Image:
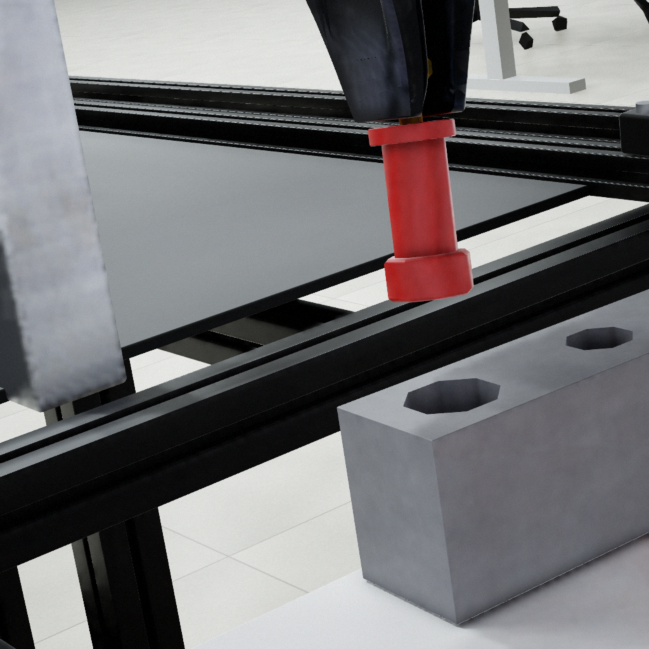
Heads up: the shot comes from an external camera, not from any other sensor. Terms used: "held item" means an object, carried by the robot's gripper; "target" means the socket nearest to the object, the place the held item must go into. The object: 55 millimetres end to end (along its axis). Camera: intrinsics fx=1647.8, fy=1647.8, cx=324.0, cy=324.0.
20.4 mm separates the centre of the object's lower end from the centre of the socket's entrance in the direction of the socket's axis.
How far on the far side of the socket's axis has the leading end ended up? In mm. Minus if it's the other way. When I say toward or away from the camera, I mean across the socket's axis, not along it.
+12.2
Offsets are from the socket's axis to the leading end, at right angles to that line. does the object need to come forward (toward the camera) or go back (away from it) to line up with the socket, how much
forward, 12.2 mm
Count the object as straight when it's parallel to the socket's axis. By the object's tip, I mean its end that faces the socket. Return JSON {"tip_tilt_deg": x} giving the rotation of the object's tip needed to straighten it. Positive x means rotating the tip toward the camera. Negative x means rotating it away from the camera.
{"tip_tilt_deg": -11}
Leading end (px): (431, 296)
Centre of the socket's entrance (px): (452, 395)
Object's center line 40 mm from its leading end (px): (411, 123)
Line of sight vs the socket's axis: 70°
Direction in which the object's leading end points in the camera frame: [0.12, 0.99, 0.11]
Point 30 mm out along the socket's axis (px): (435, 269)
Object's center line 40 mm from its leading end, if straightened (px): (409, 126)
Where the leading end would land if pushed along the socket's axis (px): (442, 379)
